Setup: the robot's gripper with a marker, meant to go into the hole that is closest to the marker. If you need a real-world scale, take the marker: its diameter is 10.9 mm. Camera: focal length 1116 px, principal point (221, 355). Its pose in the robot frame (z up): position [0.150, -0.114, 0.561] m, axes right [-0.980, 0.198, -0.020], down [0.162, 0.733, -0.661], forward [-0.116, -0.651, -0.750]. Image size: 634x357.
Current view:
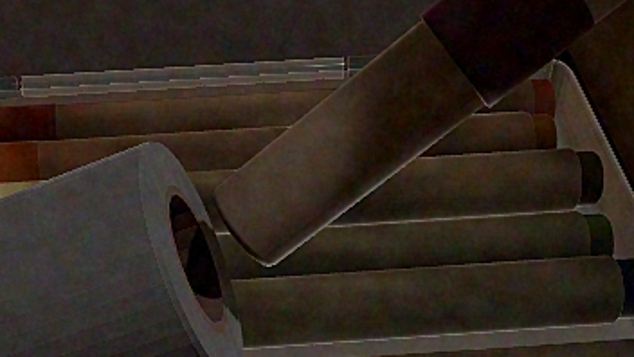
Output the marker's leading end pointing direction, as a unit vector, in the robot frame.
[0.81, 0.08, -0.58]
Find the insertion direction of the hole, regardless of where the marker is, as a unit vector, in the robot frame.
[0.93, -0.12, -0.36]
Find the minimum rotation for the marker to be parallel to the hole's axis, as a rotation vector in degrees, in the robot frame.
[-6, -14, -10]
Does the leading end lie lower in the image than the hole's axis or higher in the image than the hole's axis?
higher
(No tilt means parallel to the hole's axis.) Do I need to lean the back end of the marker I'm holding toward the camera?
No.
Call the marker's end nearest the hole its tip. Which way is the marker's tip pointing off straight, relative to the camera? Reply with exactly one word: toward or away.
away
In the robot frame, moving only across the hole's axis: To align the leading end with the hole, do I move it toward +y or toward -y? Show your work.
Move toward the bottom of the picture ≈ 1.2 mm, along [-0.18, 0.69, -0.70]
Move further from the camera ≈ -4.5 mm, along [-0.33, -0.71, -0.62]
y: 1.2 × 0.69 + -4.5 × -0.71 = 4.0 mm
Final answer: +y
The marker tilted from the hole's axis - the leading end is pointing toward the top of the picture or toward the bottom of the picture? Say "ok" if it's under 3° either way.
down
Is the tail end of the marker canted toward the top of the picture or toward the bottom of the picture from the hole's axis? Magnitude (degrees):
up, 18°
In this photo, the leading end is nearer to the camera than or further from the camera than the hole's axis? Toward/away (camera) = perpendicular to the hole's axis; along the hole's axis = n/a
further
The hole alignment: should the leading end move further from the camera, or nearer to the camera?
nearer
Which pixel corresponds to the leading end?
(239, 231)
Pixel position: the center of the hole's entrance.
(197, 259)
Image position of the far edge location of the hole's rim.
(211, 253)
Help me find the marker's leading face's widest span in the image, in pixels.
96 px
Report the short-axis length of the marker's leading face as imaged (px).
20 px
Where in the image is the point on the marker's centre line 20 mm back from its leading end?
(399, 104)
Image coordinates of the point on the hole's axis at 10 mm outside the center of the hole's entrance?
(292, 225)
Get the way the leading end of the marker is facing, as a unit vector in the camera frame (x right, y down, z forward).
[-0.77, 0.58, 0.28]
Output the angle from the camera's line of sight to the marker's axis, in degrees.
78°
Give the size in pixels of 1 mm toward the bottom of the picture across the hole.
10.2
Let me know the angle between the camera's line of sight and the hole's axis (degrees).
77°
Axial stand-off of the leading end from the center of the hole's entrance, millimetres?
4.0 mm
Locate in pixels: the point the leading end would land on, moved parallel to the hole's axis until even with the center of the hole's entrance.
(202, 244)
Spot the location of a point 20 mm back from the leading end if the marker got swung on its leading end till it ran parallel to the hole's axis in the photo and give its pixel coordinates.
(430, 164)
